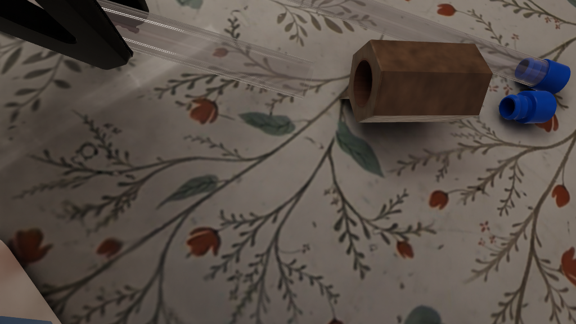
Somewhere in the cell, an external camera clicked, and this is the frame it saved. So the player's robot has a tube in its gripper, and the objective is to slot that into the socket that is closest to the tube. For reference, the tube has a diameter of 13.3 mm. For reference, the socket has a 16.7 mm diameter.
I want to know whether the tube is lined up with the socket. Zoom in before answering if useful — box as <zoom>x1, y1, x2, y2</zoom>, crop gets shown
<zoom>170, 0, 480, 310</zoom>
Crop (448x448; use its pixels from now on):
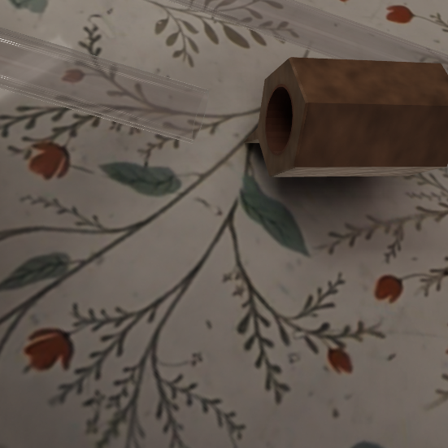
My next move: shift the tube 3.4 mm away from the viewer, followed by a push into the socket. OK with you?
Not yet. Tilt the tube's rear end 15° toward the bottom of the picture and 6° toward the viewer, pivoting on its leading end. Then make that move, and slide it straight in.
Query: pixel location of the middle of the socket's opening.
x=278, y=120
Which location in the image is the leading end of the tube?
x=199, y=116
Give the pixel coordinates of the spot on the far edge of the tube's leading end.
x=195, y=117
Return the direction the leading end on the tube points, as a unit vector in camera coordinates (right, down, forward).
[0.96, 0.24, 0.16]
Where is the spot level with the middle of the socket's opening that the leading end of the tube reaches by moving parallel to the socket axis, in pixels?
x=283, y=118
